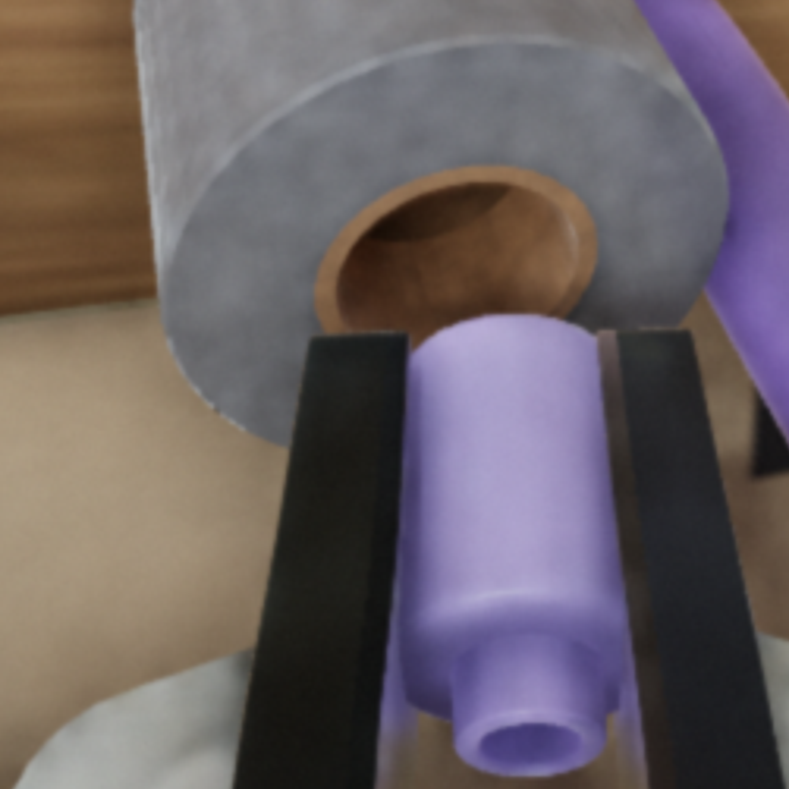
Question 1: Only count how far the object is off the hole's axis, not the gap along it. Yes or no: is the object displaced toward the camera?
Yes
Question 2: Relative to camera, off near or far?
Near
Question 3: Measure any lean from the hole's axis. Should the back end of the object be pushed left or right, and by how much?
Right, 14°
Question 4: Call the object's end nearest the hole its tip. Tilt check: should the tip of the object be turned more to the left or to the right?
left
